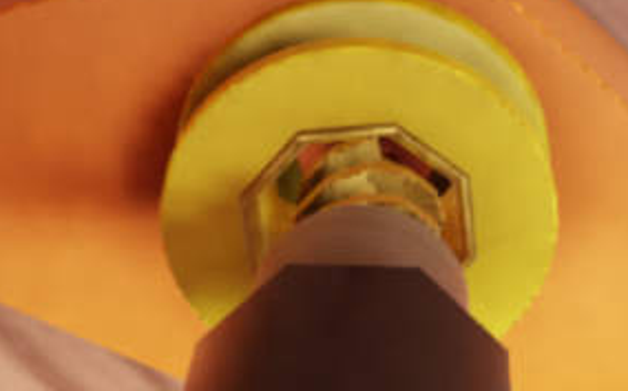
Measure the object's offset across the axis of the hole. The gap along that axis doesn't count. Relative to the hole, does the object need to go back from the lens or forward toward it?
Back from the lens, 4.4 mm.
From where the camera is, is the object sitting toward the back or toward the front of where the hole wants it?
front
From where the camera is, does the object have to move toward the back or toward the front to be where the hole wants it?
back
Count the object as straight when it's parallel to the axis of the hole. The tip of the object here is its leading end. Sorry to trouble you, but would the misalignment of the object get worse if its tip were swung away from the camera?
Yes
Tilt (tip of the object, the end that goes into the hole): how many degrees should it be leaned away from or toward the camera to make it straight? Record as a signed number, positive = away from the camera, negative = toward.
-4°
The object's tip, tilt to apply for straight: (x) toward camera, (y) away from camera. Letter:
x
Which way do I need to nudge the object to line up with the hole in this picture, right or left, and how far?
Left, 0.8 mm
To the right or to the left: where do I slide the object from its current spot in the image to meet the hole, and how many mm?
To the left, 0.8 mm
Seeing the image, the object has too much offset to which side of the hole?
The right
